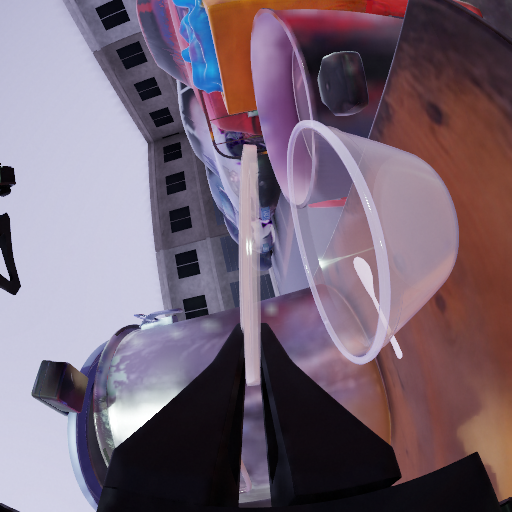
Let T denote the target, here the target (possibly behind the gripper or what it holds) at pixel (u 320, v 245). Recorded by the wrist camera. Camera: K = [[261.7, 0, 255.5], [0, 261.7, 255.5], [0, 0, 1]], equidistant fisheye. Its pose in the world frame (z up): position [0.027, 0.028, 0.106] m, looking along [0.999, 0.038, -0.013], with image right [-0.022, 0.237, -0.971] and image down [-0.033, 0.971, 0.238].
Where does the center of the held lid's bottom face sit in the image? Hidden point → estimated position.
(257, 265)
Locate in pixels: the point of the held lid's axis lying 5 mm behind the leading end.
(249, 265)
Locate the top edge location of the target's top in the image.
(288, 136)
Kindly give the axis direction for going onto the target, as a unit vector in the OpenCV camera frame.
[0.97, -0.24, 0.01]
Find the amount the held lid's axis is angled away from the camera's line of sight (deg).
89
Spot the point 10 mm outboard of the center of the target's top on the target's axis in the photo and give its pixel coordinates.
(304, 249)
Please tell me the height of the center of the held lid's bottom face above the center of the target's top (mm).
37.7
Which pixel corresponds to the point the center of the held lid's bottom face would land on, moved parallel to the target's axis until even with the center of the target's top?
(315, 250)
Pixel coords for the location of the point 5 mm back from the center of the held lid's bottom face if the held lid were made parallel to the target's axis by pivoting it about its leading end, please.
(249, 266)
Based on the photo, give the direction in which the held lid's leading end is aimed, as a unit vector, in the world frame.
[-0.02, 0.22, -0.97]
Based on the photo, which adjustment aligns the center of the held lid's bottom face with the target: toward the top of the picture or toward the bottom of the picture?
up
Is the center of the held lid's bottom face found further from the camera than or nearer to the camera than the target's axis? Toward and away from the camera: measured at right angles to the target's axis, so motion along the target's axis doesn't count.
further
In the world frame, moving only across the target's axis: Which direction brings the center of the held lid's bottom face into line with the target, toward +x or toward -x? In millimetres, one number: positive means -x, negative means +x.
+13.1
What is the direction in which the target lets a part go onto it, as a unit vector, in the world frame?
[0.00, 0.00, -1.00]
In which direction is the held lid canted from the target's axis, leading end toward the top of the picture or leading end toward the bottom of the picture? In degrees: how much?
13° down
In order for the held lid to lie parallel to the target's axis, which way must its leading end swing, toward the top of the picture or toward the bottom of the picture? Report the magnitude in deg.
13° up
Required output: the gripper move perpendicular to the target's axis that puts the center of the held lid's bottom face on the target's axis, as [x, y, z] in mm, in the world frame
[-13.1, -3.2, 0.0]
